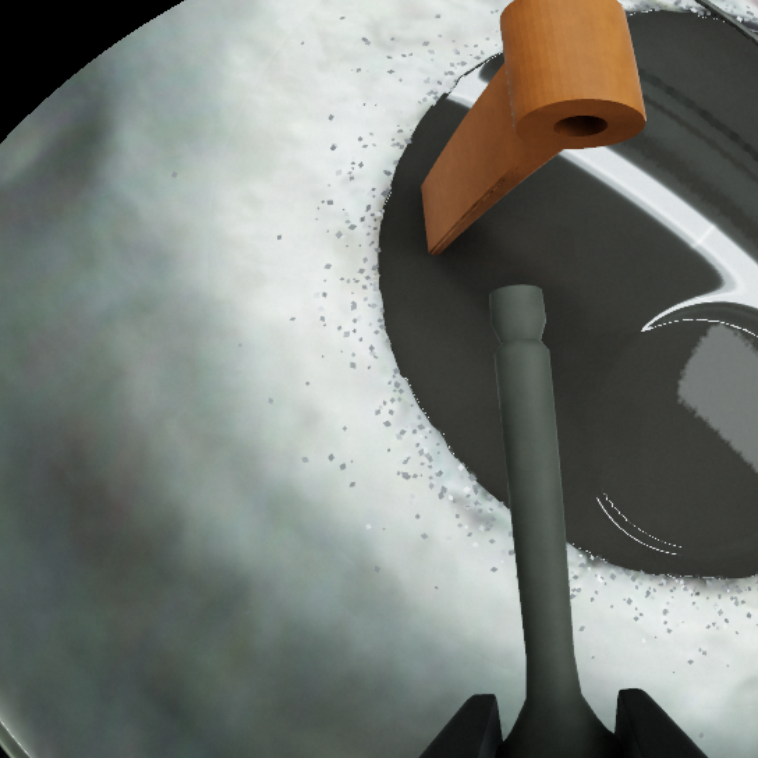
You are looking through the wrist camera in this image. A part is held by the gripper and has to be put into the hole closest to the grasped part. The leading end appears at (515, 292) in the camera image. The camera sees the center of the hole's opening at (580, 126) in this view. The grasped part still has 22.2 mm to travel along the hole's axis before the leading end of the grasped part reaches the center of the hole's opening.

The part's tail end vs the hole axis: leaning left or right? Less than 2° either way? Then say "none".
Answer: none

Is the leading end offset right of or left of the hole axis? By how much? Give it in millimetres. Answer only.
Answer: left, 8.3 mm

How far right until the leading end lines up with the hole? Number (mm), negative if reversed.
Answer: 8.3

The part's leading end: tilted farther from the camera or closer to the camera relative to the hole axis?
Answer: farther

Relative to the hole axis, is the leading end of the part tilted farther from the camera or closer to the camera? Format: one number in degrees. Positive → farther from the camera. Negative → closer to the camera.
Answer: 9

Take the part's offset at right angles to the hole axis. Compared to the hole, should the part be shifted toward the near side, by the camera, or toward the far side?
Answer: Toward the far side, 9.8 mm.

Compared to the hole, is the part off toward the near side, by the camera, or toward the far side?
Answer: Toward the near side, 9.8 mm.

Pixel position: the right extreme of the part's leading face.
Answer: (542, 289)

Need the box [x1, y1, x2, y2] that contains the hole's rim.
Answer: [553, 115, 607, 136]

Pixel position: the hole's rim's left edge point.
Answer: (552, 128)

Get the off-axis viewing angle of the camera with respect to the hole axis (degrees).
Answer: 63°

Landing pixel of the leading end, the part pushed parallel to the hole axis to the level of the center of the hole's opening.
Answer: (492, 95)

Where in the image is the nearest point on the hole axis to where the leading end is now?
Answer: (601, 298)
